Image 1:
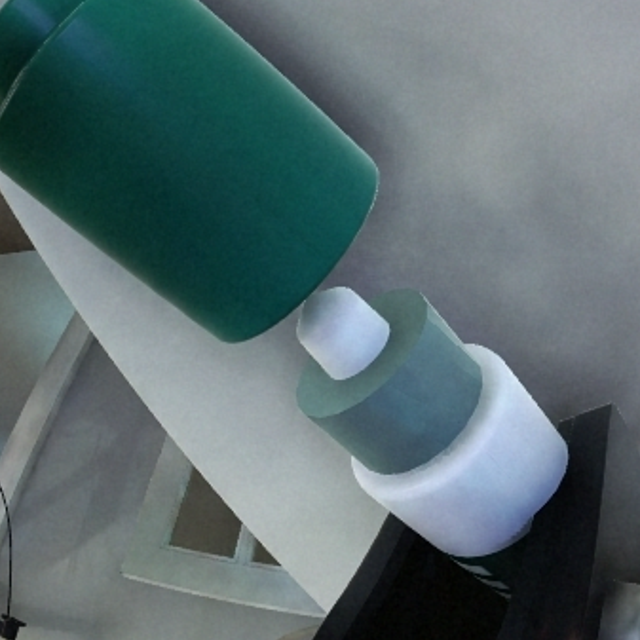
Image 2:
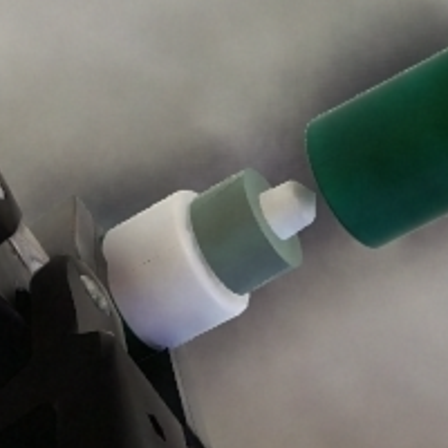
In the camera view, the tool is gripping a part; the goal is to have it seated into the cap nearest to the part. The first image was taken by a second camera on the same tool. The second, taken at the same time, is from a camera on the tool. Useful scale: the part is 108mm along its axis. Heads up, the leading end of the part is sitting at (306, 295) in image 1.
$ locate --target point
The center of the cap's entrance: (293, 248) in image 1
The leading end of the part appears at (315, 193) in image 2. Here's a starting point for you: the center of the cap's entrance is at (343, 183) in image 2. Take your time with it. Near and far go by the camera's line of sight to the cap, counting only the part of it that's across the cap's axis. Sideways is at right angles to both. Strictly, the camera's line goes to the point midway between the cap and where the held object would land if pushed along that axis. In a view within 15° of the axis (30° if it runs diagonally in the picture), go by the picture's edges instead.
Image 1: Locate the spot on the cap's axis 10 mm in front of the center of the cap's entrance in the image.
(376, 319)

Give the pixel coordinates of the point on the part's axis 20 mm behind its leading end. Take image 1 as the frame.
(444, 436)

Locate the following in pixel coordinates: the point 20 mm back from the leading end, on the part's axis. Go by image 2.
(191, 260)

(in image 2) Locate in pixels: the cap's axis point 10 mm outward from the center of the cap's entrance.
(282, 215)

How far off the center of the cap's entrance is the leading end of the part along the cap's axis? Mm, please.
3.3 mm

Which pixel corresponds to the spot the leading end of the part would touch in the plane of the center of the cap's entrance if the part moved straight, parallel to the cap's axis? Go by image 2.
(336, 182)

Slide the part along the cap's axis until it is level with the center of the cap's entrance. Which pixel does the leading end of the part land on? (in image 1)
(276, 271)

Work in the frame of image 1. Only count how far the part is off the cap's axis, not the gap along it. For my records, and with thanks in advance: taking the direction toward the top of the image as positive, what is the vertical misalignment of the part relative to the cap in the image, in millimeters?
-2.3 mm

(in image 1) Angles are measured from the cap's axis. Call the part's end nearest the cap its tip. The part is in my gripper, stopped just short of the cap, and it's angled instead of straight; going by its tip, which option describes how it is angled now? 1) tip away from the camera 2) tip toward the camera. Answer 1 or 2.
1

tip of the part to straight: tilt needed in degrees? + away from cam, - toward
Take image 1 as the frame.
-4°

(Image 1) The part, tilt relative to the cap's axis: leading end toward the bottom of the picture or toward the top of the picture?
up

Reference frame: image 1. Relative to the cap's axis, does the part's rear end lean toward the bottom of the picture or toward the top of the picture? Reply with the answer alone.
down
